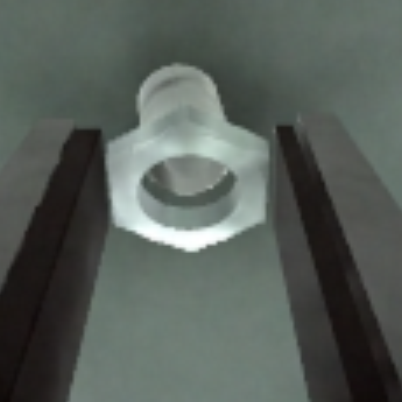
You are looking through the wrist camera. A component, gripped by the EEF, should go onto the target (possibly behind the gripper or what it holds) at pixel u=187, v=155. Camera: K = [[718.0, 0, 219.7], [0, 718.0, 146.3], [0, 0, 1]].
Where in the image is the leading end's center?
(188, 172)

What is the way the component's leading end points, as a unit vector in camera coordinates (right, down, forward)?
[-0.04, -0.64, 0.77]

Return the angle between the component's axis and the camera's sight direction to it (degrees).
42 degrees

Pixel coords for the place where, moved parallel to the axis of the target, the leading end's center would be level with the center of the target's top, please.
(186, 160)

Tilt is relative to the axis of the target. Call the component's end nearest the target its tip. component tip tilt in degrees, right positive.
6

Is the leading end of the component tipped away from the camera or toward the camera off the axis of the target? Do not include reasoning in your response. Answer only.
Toward

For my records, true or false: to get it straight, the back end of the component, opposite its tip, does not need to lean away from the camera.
True

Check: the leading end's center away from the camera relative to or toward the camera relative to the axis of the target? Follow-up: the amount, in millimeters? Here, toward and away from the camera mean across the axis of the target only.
Away, 1 mm
